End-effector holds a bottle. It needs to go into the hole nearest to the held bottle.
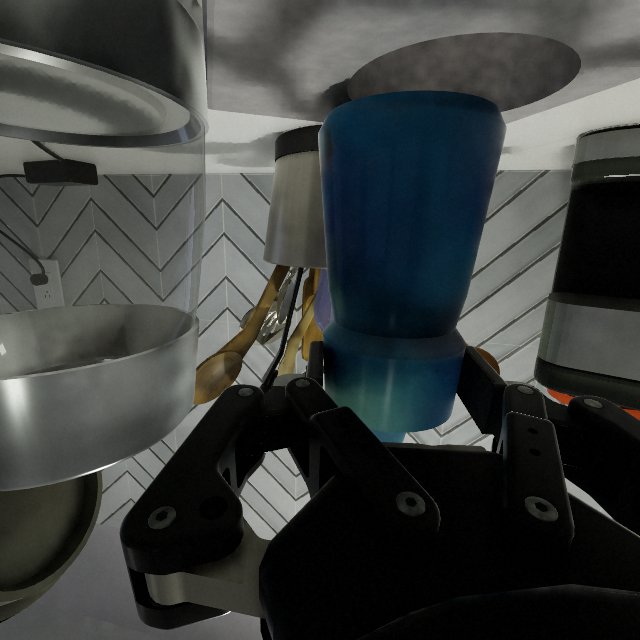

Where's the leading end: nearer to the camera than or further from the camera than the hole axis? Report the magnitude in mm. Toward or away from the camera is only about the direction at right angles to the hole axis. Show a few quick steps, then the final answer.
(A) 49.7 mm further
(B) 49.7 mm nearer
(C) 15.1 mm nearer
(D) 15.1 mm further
Leading end at (408,121), hole at (452,88)
Gap along the axis ≈ 5.7 mm
Pushed straight in, it lands at (409,105)
Its miss has a component of 14.3 px further from the camera
Scale that way ≈ 0.95 px/mm
Offset = 14.3 / 0.95 = 15.1 mm
Answer: D
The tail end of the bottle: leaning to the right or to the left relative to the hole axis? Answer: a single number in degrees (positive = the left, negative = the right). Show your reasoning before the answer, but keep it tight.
Leading end at (408,121)
50 mm back along its center line: (398,248)
If it were straight, that would be at (398,248)
The difference has a component of 0.2 px to the left
At about 2.33 px/mm, that's 0.2 / 2.33 = 0.1 mm
Its tail end leans asin(0.1 / 50) = 0° that way
Answer: 0
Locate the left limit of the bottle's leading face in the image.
(326,125)
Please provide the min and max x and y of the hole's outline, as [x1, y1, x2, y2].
[347, 32, 580, 120]
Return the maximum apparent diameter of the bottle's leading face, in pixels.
178
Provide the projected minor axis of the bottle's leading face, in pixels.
52
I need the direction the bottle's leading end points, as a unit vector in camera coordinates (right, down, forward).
[0.02, -0.97, -0.25]
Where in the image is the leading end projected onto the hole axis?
(450,107)
